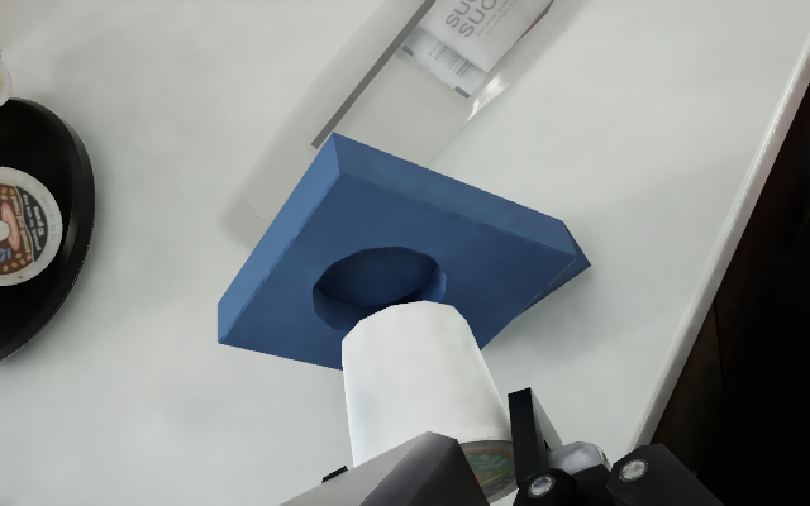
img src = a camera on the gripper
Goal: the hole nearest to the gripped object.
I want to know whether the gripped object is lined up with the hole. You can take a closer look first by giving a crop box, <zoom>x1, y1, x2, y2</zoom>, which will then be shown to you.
<zoom>230, 180, 530, 480</zoom>
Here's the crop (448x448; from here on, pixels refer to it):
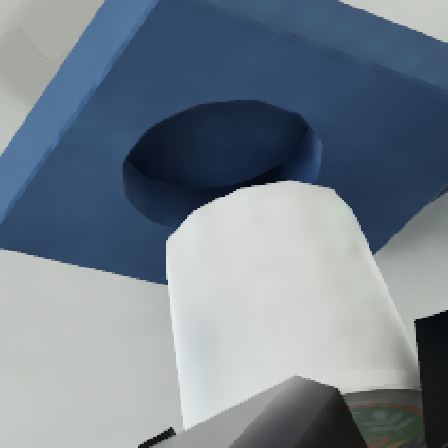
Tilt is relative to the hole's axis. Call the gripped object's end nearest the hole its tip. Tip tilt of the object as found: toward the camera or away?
As found, the tip is tilted 5° toward the camera.
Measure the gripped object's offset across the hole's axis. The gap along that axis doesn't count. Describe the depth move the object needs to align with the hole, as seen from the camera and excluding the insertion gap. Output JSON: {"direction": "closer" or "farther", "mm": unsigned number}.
{"direction": "closer", "mm": 6.0}
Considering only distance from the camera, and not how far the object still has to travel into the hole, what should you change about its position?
Move it closer to the camera
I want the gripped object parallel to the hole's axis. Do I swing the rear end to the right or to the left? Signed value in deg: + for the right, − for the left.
-3
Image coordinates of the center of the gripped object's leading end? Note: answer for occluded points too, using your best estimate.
[258, 235]
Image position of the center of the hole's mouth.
[223, 170]
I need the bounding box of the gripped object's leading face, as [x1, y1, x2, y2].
[165, 178, 351, 287]
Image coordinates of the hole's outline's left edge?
[122, 189]
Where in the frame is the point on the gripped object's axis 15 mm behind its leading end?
[277, 303]
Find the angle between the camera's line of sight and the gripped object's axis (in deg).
59°
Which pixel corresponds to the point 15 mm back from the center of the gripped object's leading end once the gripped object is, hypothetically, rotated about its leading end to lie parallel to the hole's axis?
[271, 300]
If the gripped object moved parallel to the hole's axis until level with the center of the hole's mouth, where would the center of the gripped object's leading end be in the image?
[248, 184]
